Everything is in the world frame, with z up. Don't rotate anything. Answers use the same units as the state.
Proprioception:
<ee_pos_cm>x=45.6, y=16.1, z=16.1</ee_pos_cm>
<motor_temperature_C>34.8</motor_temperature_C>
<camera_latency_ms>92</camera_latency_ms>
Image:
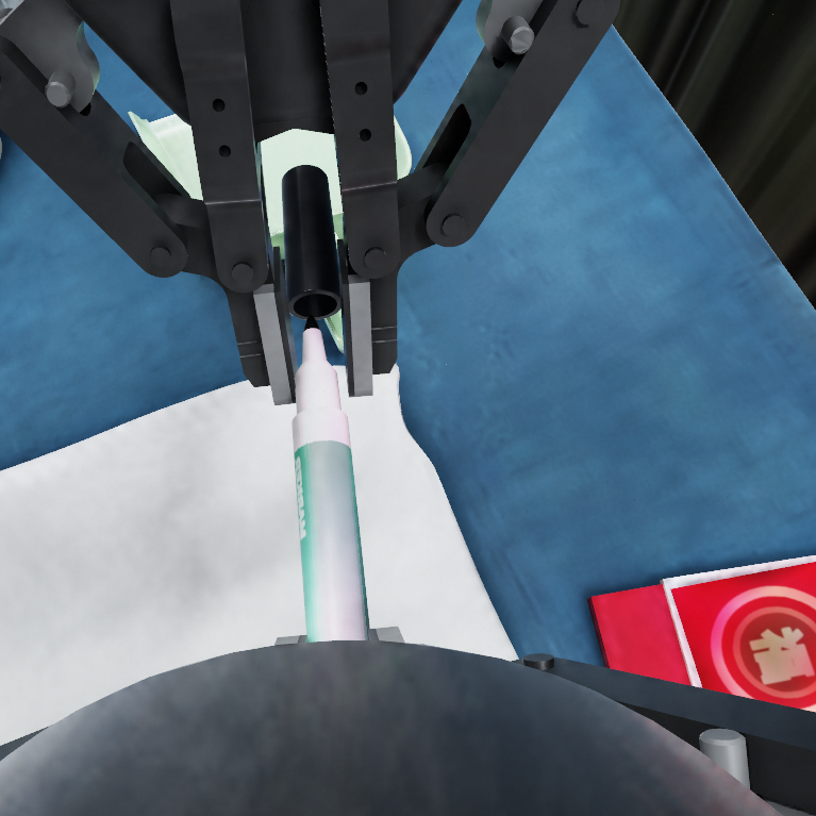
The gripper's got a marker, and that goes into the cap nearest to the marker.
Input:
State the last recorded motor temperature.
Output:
34.8 C
